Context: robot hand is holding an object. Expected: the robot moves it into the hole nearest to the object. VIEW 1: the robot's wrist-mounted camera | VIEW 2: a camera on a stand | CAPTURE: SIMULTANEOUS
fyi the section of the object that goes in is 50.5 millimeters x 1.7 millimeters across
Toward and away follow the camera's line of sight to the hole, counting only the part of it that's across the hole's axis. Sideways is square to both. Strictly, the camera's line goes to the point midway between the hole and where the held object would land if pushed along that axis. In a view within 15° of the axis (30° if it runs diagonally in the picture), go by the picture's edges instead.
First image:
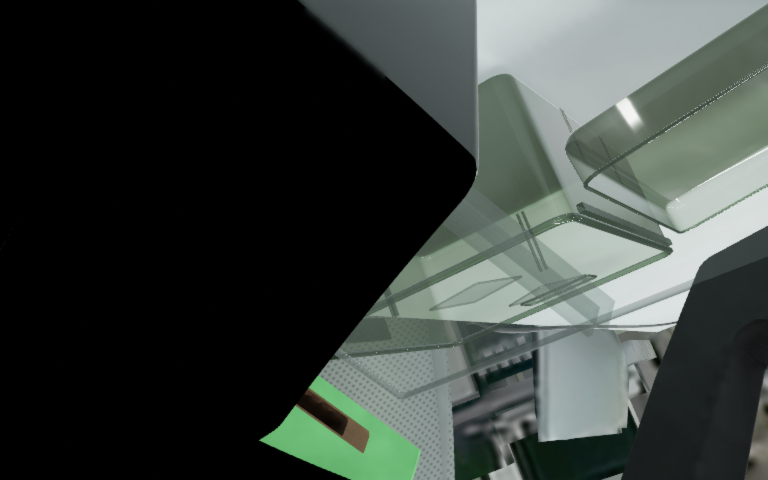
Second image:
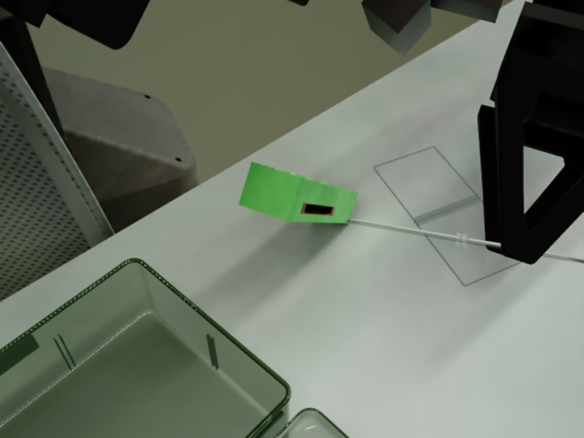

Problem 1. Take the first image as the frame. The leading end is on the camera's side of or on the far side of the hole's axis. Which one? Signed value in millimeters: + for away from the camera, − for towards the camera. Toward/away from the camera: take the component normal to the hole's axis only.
-0.2
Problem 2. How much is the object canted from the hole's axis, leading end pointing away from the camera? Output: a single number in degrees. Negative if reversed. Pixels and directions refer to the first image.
9
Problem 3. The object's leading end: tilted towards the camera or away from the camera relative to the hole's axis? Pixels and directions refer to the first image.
away
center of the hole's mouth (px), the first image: (248, 358)
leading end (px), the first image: (299, 326)
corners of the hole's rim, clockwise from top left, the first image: (146, 273), (348, 418), (341, 435), (135, 289)
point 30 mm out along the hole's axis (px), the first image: (332, 304)
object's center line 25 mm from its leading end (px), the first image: (366, 284)
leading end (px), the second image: (354, 220)
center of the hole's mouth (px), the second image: (319, 209)
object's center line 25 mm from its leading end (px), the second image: (402, 229)
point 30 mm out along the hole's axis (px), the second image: (373, 227)
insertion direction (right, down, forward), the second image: [-0.91, -0.31, 0.29]
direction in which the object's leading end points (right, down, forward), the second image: [-0.96, -0.17, 0.22]
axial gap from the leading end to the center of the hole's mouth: 19.3 mm
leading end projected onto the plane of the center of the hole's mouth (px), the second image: (319, 209)
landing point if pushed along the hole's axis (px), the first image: (248, 359)
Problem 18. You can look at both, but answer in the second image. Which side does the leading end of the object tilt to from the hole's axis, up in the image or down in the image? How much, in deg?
9° down
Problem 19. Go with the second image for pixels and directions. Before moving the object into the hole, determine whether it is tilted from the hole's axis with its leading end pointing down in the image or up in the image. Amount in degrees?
9° down
